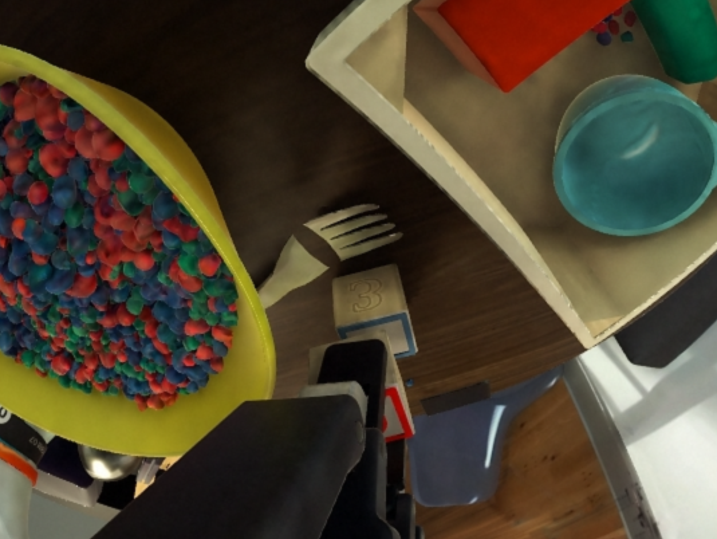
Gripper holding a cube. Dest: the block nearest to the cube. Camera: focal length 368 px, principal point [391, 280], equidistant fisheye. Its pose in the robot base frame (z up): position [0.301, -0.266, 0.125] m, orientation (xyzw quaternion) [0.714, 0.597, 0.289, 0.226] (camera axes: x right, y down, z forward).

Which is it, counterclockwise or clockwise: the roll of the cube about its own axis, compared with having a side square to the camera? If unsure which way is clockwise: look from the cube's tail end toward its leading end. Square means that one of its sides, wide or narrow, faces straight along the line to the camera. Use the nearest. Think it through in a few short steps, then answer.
Across its leading end, its midline runs from [322, 374] to [394, 355]
Square to the camera, that would run from [320, 369] to [395, 360]
So it's rolled about 12° counterclockwise
=> Counterclockwise
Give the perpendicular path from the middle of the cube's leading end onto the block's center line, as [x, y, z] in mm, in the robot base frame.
[1.4, 9.7, 0.0]
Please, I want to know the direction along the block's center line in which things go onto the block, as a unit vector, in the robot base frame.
[0.00, 0.00, -1.00]
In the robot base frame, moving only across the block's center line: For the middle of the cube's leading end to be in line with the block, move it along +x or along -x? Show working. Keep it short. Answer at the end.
Move right ≈ 9.8 mm, along [0.09, 1.00, 0.00]
Move farther from the camera ≈ 0.5 mm, along [1.00, -0.09, 0.00]
x: 9.8 × 0.09 + 0.5 × 1.0 = 1.4 mm
=> +x
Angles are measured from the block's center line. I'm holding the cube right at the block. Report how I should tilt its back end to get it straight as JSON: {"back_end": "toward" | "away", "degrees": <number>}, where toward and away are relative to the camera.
{"back_end": "away", "degrees": 12}
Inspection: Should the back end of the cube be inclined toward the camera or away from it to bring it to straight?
The back end should be inclined 12° away from the camera.
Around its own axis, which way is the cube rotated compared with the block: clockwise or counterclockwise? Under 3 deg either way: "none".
none
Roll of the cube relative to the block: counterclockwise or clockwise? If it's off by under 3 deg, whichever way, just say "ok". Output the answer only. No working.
ok
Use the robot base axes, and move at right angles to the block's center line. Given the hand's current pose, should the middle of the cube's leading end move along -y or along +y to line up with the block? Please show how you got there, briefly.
Move right ≈ 9.8 mm, along [0.09, 1.00, 0.00]
Move farther from the camera ≈ 0.5 mm, along [1.00, -0.09, 0.00]
y: 9.8 × 1.0 + 0.5 × -0.09 = 9.8 mm
=> +y
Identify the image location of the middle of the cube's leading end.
[357, 365]
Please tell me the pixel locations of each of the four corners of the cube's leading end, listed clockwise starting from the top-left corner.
[308, 347], [384, 326], [402, 380], [334, 397]
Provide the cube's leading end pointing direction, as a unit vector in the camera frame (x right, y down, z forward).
[-0.15, -0.50, 0.85]
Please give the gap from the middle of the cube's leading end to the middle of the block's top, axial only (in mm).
10.1 mm
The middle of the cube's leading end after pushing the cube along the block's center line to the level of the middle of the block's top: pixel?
[355, 345]
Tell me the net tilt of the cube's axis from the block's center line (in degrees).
12 deg
